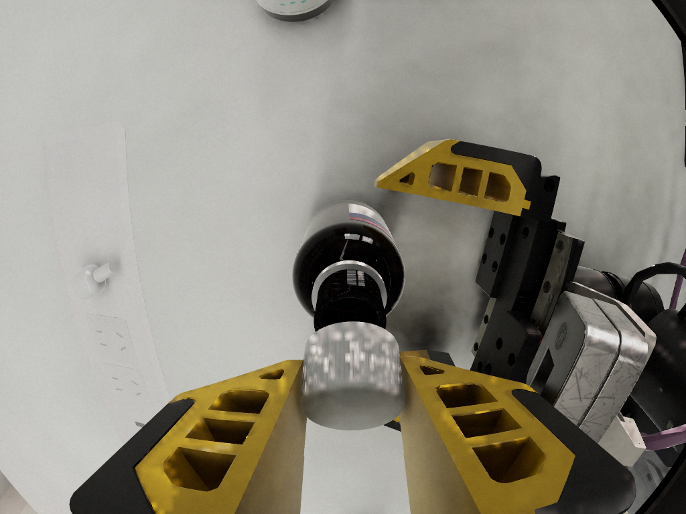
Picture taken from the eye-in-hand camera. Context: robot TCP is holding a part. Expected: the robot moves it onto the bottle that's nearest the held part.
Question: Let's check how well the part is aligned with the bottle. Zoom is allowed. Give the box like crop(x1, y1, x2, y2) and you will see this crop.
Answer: crop(250, 250, 440, 440)
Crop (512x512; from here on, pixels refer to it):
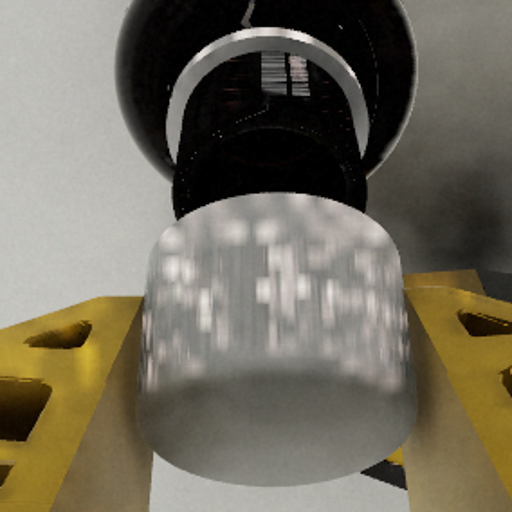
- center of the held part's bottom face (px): [273, 275]

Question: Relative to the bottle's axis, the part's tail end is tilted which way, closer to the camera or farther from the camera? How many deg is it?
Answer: farther, 18°
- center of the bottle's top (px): [269, 197]

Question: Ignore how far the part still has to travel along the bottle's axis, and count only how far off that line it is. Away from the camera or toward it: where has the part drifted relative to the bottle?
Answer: Away from it
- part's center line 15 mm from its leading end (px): [276, 395]
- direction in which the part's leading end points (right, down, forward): [0.00, -0.60, 0.80]
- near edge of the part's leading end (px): [270, 191]

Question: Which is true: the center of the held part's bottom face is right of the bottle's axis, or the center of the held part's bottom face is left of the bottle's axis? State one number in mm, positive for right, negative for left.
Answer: 0.2
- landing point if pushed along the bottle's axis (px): [271, 217]
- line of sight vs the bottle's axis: 30°
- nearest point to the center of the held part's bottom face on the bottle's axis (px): [271, 254]
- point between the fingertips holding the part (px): [274, 331]
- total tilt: 18°
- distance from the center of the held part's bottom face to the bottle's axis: 2.8 mm
